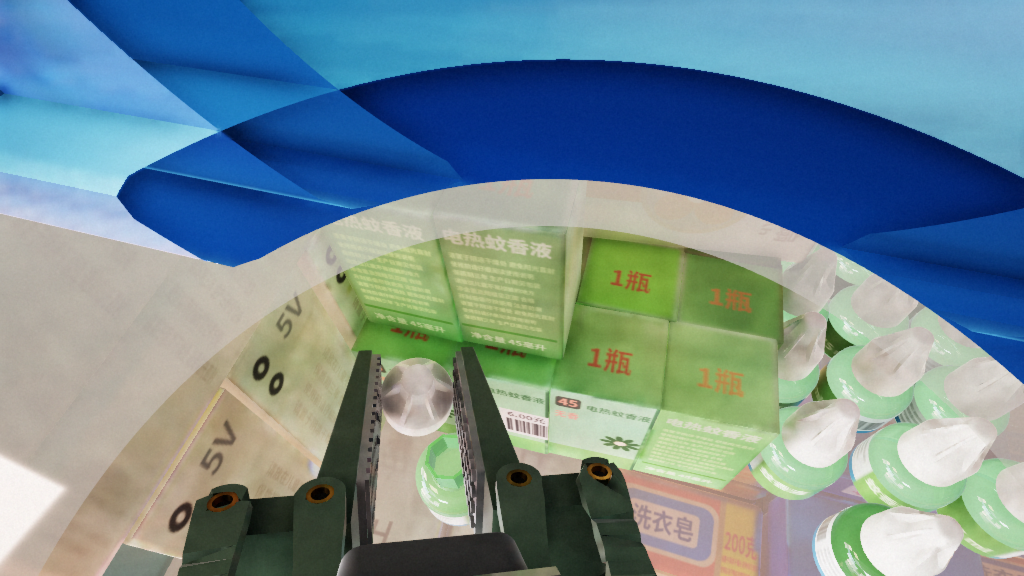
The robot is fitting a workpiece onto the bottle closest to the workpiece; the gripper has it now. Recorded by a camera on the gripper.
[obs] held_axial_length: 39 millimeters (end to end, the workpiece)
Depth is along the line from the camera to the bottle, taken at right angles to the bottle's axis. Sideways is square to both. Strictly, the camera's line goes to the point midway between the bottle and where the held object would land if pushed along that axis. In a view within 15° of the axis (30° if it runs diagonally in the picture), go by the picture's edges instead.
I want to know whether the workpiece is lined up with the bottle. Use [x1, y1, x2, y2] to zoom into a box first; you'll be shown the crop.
[330, 330, 530, 530]
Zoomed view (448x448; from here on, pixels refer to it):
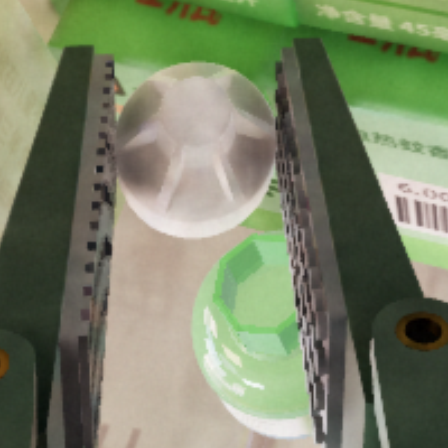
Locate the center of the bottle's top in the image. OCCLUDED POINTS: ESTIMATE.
[264, 283]
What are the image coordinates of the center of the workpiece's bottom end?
[196, 158]
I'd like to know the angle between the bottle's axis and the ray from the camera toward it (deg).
19.3
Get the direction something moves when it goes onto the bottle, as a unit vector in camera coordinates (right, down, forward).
[0.05, 0.56, 0.82]
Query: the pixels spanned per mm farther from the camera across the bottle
4.7
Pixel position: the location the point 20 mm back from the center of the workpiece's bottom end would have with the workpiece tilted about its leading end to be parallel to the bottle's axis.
[172, 109]
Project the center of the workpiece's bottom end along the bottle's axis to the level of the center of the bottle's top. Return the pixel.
[242, 252]
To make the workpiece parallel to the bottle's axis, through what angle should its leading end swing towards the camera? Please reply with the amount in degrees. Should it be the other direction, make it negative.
16.4
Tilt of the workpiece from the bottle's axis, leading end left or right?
Left
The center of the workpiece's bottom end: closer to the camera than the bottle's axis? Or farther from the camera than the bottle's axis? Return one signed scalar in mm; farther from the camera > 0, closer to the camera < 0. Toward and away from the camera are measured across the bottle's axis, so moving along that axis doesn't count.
8.1
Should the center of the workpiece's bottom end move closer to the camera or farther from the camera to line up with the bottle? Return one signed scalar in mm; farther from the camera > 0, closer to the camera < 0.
-8.1
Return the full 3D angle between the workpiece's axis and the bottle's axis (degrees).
17.0
